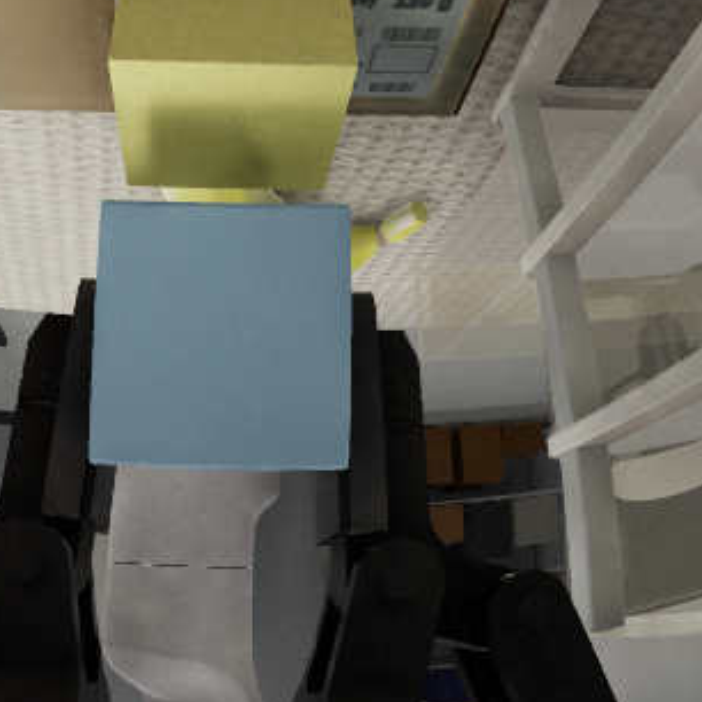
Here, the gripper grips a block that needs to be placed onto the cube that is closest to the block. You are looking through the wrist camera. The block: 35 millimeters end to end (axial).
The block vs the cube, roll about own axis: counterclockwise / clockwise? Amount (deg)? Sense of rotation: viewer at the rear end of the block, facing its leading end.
counterclockwise, 1 degree
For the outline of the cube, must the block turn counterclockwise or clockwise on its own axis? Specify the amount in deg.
clockwise, 1 degree
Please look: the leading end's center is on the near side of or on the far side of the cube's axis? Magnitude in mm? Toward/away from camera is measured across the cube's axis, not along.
far side, 5.4 mm
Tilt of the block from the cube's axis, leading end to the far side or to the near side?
near side
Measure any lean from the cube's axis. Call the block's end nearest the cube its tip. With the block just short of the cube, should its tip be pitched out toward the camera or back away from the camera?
Back away from the camera
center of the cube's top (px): (229, 134)
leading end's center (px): (225, 221)
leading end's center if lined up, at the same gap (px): (228, 204)
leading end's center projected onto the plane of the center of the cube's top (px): (226, 153)
